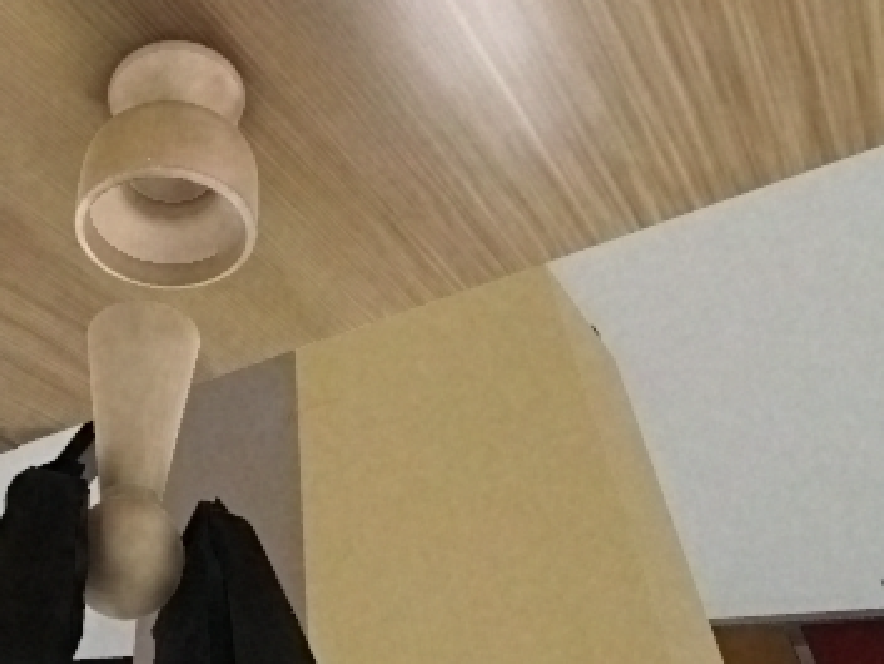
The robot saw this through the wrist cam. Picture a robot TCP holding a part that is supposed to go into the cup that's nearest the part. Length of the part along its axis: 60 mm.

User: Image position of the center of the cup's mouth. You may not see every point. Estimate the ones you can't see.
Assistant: [164, 235]
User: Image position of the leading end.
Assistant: [143, 337]
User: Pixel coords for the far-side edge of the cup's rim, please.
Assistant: [159, 284]
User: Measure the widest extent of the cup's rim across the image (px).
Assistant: 163 px
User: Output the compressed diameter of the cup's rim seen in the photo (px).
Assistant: 108 px
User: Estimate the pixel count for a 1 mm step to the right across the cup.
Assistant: 3.8
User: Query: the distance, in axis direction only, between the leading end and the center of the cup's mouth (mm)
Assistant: 37 mm
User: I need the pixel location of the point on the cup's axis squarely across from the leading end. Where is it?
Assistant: [152, 355]
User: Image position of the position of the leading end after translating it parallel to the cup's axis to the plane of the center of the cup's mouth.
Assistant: [156, 215]
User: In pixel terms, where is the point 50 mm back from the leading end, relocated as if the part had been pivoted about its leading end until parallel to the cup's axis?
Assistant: [118, 572]
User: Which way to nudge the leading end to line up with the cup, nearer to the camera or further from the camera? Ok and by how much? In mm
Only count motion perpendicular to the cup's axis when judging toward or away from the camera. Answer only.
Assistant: Further, 7 mm
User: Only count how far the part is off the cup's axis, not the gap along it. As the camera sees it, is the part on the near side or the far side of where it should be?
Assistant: the near side
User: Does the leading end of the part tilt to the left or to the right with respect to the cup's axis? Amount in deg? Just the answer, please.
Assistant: Left, 1.2°
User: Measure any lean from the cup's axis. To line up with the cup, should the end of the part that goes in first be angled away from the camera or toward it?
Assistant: toward
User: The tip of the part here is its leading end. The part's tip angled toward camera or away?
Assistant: away
